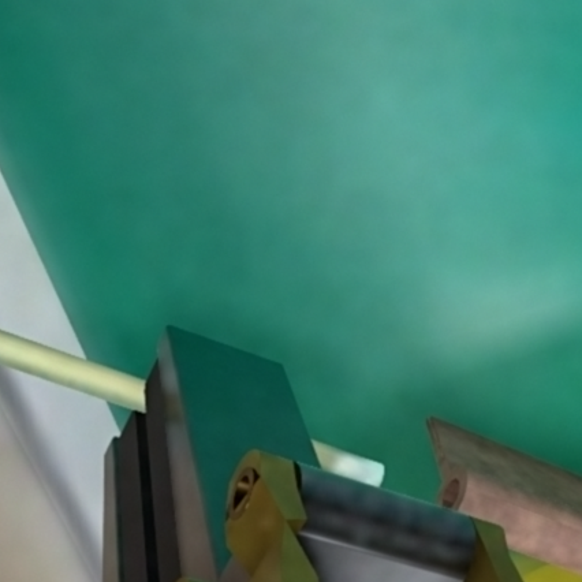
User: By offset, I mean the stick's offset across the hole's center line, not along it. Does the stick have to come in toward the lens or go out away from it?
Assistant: in

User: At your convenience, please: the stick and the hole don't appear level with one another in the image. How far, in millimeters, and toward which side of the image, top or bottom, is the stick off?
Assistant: Toward the bottom, 2.0 mm

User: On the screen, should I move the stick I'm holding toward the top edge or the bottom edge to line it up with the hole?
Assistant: top

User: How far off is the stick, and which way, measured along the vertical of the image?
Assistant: 2.0 mm toward the bottom
